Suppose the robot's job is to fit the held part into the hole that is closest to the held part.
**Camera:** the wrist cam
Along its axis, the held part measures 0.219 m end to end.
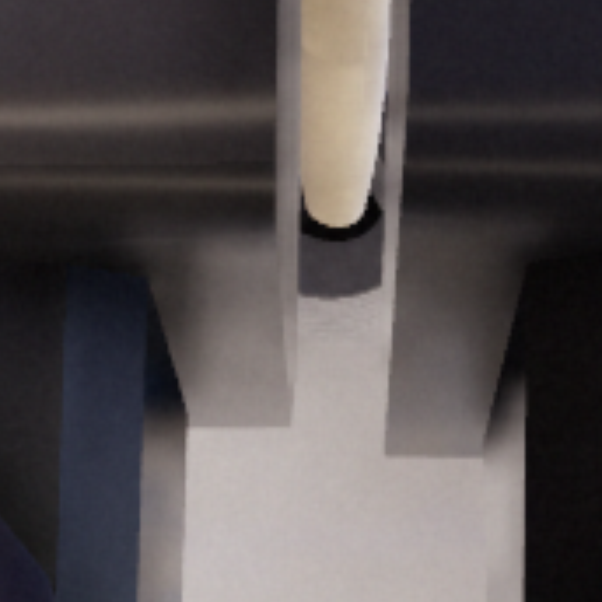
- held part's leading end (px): (335, 203)
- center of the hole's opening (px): (330, 186)
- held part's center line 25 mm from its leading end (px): (337, 130)
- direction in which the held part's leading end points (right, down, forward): [-0.04, 0.37, 0.93]
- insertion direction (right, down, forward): [-0.04, 0.38, 0.92]
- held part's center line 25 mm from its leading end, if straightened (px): (338, 125)
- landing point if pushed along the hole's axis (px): (334, 221)
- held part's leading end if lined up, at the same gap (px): (331, 167)
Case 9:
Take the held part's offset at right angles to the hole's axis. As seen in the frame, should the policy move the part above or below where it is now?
Above
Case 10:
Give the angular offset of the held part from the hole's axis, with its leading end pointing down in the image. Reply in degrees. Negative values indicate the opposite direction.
-1
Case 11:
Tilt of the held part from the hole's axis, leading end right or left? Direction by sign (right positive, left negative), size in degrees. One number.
0
